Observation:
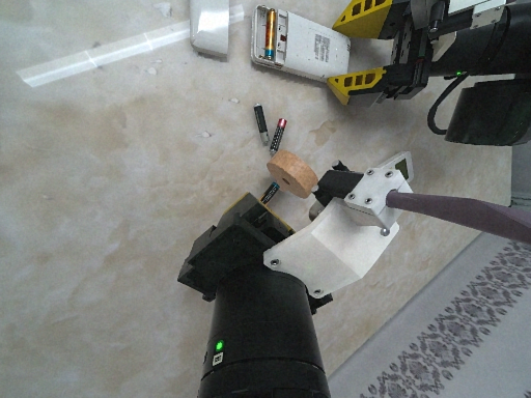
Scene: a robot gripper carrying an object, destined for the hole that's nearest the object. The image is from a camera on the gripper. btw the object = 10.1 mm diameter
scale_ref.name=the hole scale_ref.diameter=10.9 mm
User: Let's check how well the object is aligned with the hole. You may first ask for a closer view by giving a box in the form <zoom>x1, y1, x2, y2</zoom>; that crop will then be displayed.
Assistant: <zoom>230, 150, 340, 260</zoom>
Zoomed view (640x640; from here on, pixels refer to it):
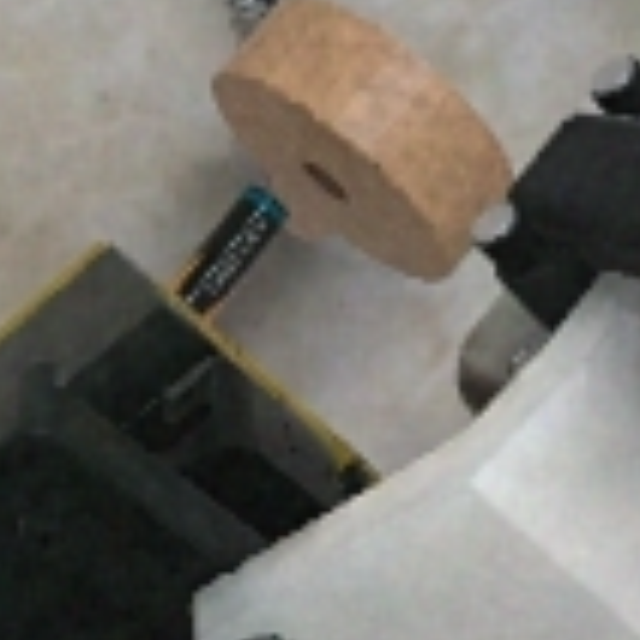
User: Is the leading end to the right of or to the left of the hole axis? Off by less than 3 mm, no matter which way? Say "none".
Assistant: Left
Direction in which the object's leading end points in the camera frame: [0.61, -0.79, 0.13]
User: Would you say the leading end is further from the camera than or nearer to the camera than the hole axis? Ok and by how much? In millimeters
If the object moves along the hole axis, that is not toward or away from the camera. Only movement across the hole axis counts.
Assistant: Can't tell exactly from this view: probably between 3 mm further and 21 mm further. I'd look again from closer, or from another side.
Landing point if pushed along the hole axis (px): (295, 170)
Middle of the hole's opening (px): (326, 182)
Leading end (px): (270, 198)
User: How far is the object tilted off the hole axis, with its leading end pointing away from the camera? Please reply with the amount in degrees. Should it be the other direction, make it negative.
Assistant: 0.5
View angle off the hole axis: 75.5°
